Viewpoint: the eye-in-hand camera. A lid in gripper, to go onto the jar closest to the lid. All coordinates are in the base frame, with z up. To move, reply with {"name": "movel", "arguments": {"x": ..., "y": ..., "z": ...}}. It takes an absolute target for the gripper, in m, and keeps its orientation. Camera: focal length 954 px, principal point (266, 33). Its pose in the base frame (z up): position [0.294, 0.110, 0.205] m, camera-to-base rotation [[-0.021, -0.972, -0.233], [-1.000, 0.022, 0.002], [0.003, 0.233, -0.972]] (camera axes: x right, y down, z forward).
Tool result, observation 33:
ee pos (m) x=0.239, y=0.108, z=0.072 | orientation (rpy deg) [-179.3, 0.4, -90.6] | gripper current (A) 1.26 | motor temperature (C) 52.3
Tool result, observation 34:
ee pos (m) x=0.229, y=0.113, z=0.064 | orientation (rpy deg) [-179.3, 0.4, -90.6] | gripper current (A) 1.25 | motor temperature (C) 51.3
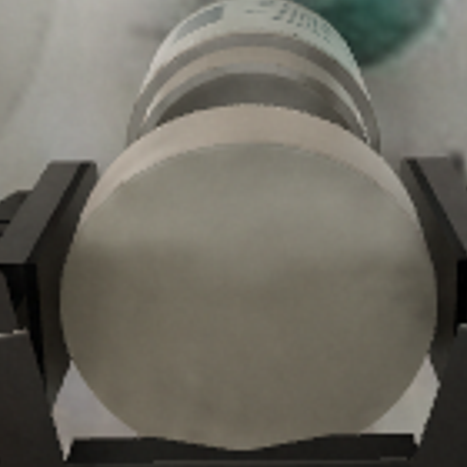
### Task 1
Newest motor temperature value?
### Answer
51.3 C
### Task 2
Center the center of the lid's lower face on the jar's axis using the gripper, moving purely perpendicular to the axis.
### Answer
{"name": "movel", "arguments": {"x": 0.231, "y": 0.113, "z": 0.064}}
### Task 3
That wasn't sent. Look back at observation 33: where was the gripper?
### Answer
x=0.239, y=0.108, z=0.072
